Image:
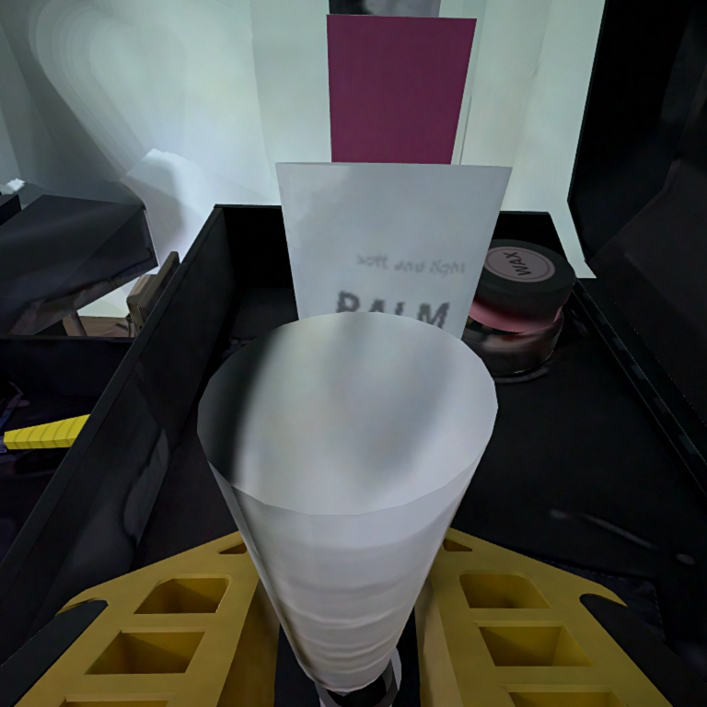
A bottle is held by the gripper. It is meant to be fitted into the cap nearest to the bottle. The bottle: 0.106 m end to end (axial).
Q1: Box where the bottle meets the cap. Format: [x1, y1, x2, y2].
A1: [200, 457, 450, 707]
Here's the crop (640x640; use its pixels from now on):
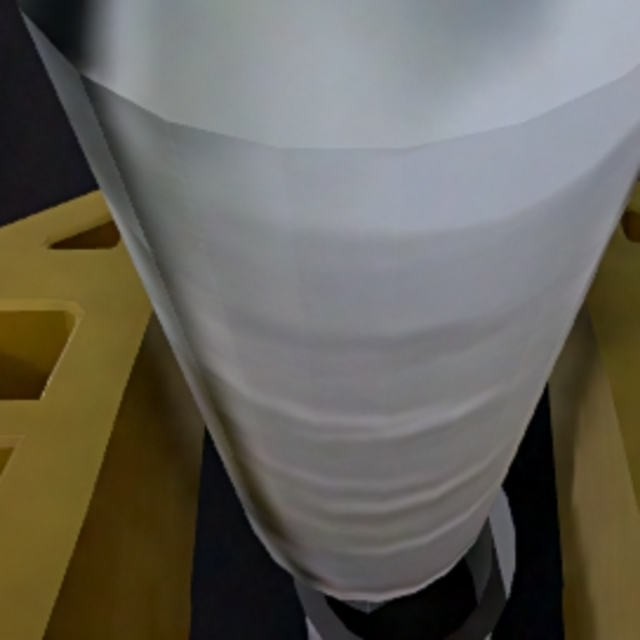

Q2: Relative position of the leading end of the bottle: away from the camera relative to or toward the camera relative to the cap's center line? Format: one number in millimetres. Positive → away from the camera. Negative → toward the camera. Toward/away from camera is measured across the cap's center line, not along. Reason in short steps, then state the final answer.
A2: Lower end at (365, 510), cap at (402, 540)
Gap along the axis ≈ 3.0 mm
Pushed straight in, it lands at (365, 520)
Its miss has a component of 18.1 px away from the camera
Scale that way ≈ 10.98 px/mm
Offset = 18.1 / 10.98 = 1.6 mm
Answer: 1.6

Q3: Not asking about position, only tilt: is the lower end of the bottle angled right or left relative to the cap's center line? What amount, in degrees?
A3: 0 degrees

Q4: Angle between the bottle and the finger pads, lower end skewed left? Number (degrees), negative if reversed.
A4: 1

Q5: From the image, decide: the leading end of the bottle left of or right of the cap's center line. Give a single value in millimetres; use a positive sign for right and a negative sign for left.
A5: -4.0

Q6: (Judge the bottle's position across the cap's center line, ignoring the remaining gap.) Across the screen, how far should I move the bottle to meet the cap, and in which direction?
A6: 4.0 mm to the right

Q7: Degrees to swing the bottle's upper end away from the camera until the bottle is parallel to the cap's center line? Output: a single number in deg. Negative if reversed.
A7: 4

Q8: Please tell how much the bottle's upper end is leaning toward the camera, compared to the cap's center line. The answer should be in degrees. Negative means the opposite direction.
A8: 4

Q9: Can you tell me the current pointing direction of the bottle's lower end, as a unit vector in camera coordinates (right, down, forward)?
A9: [-0.02, 0.72, 0.69]

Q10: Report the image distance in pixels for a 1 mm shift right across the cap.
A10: 9.5
